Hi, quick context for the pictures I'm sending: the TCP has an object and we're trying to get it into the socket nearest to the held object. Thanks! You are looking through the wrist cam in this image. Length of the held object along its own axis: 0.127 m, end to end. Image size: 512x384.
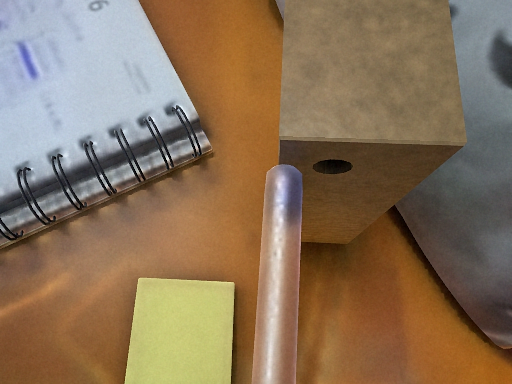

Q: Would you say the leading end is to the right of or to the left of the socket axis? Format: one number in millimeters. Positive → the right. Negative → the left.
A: -9
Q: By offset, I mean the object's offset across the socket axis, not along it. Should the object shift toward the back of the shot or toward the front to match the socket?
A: Toward the back
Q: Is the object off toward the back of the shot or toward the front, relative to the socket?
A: Toward the front
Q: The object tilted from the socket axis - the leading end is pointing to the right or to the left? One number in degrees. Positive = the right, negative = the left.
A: 1
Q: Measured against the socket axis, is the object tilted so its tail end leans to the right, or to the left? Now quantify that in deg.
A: 1° left
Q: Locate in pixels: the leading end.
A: (284, 168)
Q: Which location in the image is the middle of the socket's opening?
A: (332, 167)
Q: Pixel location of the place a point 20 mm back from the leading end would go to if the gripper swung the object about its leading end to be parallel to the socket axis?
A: (280, 272)
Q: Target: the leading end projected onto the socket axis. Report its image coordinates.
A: (332, 174)
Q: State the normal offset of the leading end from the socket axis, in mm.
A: 10
